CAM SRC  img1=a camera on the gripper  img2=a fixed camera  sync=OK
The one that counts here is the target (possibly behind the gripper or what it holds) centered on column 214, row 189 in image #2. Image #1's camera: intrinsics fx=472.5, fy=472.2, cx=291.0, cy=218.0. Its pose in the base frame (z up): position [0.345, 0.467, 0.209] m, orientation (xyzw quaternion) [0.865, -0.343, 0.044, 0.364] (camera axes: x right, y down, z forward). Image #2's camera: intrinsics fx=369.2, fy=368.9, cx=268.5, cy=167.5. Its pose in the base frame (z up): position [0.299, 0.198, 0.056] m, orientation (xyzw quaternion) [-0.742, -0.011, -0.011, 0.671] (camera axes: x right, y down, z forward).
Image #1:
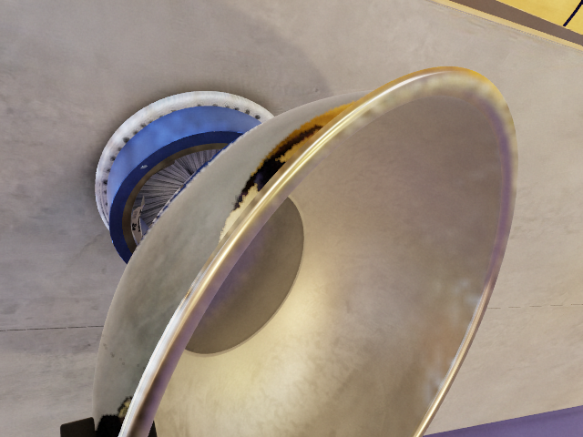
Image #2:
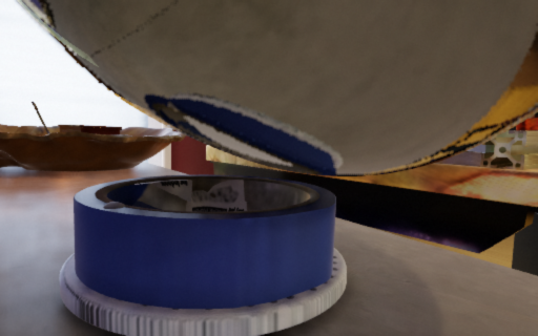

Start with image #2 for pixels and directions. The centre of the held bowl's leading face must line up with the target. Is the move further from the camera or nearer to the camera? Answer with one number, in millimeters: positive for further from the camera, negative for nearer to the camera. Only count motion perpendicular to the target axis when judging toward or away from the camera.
8.2

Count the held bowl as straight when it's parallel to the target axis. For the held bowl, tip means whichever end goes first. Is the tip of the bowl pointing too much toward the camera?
No

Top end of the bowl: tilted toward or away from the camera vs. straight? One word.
toward

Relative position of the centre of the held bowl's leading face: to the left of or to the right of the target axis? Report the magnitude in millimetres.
2.6 mm left

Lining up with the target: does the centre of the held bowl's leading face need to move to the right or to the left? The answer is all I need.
Right

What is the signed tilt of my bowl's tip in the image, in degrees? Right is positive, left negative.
-23°

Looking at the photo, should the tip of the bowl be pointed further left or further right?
It should be pointed further right.
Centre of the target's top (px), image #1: (216, 220)
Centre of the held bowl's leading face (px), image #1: (240, 272)
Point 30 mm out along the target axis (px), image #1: (230, 262)
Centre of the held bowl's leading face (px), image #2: (208, 110)
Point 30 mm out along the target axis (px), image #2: (215, 110)
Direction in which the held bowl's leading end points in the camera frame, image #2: [-0.45, 0.85, 0.26]
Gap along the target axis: 29.8 mm
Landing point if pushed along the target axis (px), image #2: (206, 193)
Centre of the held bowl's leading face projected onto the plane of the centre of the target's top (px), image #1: (225, 230)

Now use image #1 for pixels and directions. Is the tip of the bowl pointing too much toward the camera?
No

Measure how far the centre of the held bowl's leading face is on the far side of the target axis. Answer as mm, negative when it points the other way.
8.2

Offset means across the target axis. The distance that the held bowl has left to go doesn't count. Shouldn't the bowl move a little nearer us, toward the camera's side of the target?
Yes
